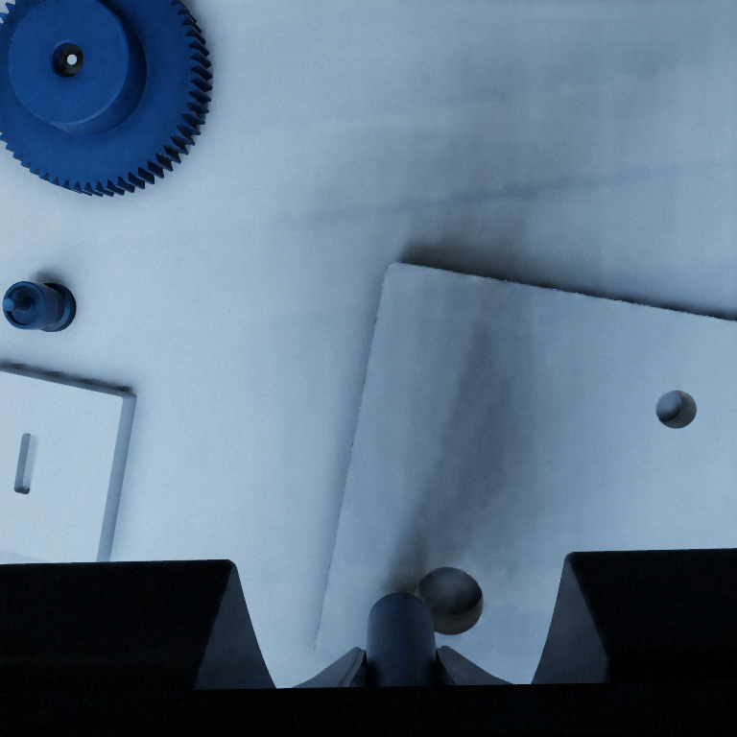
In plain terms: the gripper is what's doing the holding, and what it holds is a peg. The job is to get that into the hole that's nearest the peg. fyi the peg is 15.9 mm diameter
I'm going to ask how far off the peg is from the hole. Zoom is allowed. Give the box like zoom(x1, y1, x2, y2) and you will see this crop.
zoom(280, 487, 530, 737)
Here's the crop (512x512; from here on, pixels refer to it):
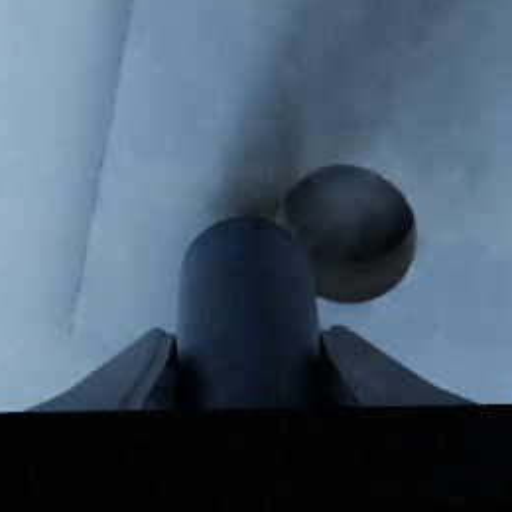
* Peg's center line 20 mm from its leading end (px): [248, 353]
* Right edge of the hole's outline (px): [415, 252]
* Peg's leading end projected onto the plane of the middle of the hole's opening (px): [252, 257]
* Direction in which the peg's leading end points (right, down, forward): [0.03, -0.05, 1.00]
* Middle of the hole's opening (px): [345, 234]

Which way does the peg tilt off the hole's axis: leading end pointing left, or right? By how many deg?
7° left
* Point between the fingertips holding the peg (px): [241, 363]
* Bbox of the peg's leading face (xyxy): [178, 215, 313, 346]
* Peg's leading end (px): [245, 280]
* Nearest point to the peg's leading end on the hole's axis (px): [342, 257]
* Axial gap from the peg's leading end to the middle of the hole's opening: 8 mm

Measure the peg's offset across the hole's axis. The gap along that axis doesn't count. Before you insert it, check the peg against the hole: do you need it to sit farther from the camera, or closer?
Closer
